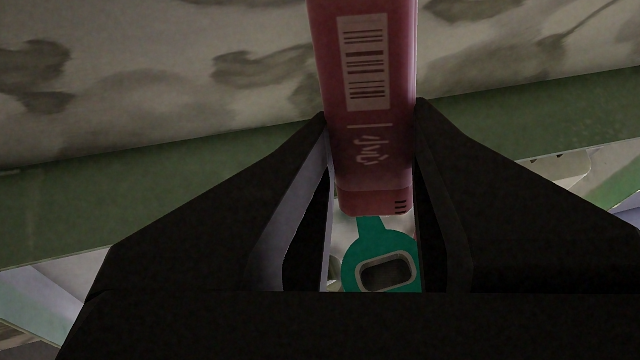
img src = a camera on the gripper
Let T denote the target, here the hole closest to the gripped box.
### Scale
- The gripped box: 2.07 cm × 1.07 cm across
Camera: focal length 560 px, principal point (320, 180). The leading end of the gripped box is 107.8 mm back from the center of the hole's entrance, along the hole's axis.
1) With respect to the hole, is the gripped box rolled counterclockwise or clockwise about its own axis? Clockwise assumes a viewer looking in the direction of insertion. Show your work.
Across its leading end, its midline runs from (342, 205) to (411, 203)
Matched to the hole, that would run from (343, 213) to (409, 195)
So it's rolled about 16° clockwise
Answer: Clockwise
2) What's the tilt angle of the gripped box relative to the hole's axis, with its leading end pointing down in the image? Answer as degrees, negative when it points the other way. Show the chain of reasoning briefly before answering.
Leading end at (376, 204)
50 mm back along its center line: (366, 71)
If it were straight, that would be at (367, 124)
The difference has a component of 57.8 px up in the image
At about 4.32 px/mm, that's 57.8 / 4.32 = 13.4 mm
Its back end leans asin(13.4 / 50) = 16° that way, so its leading end points down in the image
Answer: 16
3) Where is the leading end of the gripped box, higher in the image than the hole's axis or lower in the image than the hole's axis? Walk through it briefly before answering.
Leading end at (376, 204), hole at (385, 272)
Gap along the axis ≈ 107.8 mm
Pushed straight in, it lands at (384, 278)
Its miss has a component of 6.5 px down in the image
Scale that way ≈ 2.17 px/mm
Offset = 6.5 / 2.17 = 3.0 mm
Answer: Lower
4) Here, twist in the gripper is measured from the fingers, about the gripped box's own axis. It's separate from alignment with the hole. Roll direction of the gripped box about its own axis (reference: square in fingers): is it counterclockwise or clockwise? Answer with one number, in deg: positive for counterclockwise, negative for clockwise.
2
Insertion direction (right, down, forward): [0.13, 0.36, 0.93]
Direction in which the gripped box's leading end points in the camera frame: [0.12, 0.59, 0.80]
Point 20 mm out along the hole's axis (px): (384, 262)
